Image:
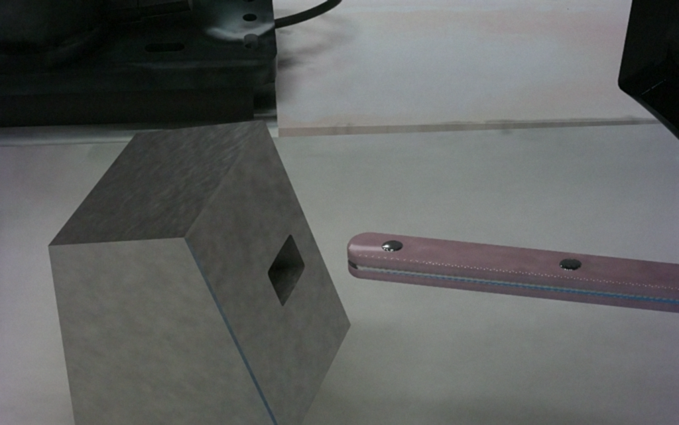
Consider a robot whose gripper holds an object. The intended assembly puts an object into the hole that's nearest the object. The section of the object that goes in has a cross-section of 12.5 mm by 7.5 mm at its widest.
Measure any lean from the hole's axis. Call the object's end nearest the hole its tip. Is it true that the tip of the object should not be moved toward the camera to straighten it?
Yes

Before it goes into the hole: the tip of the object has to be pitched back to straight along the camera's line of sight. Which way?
Away from the lens

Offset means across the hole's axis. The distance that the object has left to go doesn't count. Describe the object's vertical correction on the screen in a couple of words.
Move it down

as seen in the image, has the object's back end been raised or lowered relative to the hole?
it's been lowered.

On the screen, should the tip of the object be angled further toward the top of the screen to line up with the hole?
No
